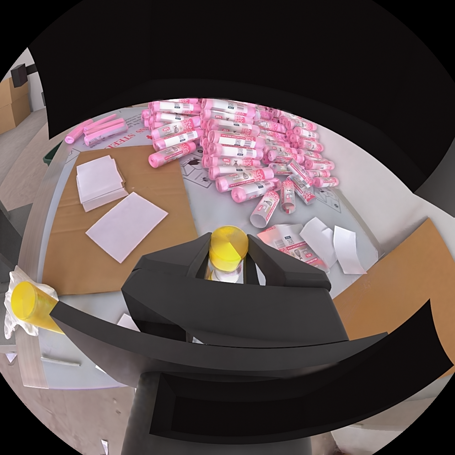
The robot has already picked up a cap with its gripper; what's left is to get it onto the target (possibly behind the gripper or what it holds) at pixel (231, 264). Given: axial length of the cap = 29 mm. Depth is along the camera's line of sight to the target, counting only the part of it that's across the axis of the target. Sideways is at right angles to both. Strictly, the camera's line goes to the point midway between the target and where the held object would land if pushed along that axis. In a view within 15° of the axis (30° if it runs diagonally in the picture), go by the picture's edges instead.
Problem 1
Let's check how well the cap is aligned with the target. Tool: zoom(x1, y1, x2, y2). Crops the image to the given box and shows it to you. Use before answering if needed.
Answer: zoom(180, 210, 280, 310)
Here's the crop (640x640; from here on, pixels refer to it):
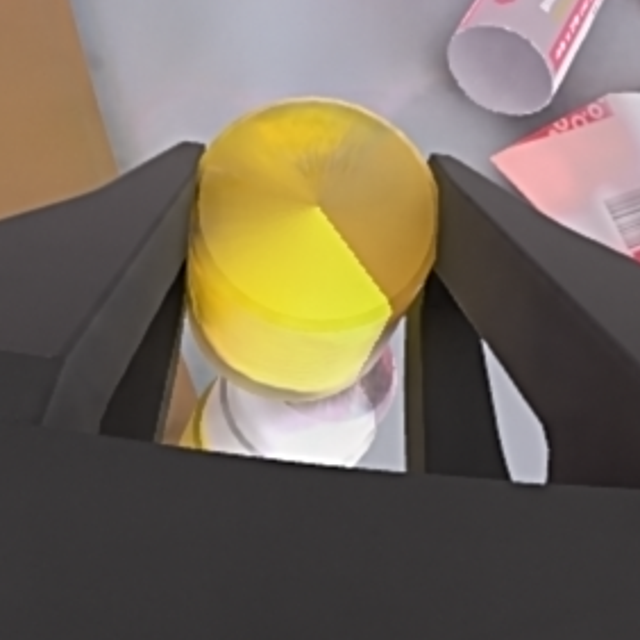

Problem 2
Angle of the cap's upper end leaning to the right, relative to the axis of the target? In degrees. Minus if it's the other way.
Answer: -3

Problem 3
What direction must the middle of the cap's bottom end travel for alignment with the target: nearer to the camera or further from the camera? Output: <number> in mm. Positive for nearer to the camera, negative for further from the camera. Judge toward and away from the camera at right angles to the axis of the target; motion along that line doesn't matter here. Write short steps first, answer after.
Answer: Lower end at (291, 299), target at (329, 351)
Gap along the axis ≈ 5.3 mm
Pushed straight on, it lands at (280, 319)
Its miss has a component of 3.2 px further from the camera
Scale that way ≈ 6.81 px/mm
Offset = 3.2 / 6.81 = 0.5 mm
So: 0.5

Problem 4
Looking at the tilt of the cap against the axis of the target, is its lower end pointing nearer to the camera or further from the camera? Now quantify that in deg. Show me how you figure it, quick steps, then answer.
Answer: Lower end at (291, 299)
20 mm back along its center line: (308, 239)
If it were straight, that would be at (336, 212)
The difference has a component of 34.6 px nearer to the camera
At about 7.52 px/mm, that's 34.6 / 7.52 = 4.6 mm
Its upper end leans asin(4.6 / 20) = 13° that way, so its lower end points further from the camera
So: Further, 13°

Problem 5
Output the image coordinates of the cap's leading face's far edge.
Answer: (338, 215)

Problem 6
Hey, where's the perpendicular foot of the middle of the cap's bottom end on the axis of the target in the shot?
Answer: (341, 331)

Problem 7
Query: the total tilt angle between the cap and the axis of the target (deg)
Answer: 14°
